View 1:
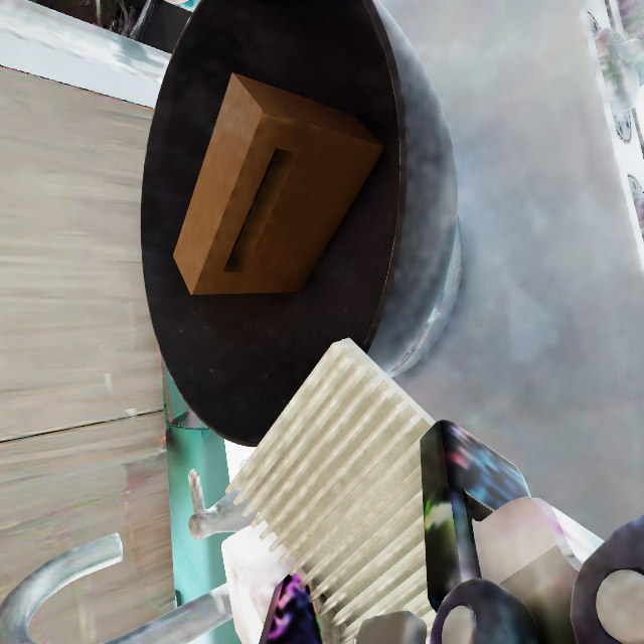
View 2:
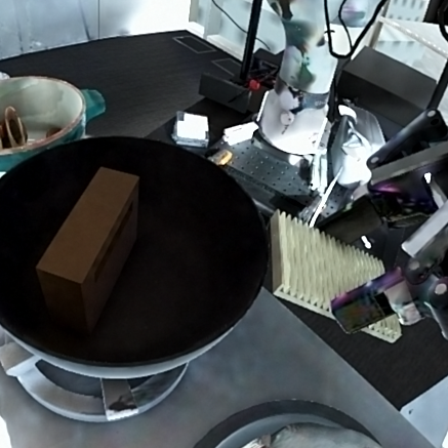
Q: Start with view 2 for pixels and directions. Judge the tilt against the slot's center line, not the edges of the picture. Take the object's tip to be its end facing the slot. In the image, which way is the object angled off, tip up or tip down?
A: Tip up
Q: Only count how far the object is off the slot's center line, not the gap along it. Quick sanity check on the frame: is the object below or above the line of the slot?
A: Above
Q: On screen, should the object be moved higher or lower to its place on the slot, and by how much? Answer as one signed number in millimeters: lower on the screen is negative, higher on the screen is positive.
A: -20.4 mm
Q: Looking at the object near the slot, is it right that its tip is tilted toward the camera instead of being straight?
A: Yes
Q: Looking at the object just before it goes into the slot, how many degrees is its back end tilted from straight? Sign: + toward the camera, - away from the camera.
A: -13°
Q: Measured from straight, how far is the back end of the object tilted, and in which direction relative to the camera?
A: 13°, away from the camera
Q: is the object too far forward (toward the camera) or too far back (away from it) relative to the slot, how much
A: too far forward, 25.9 mm
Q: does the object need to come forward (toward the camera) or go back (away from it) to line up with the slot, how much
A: back, 25.9 mm
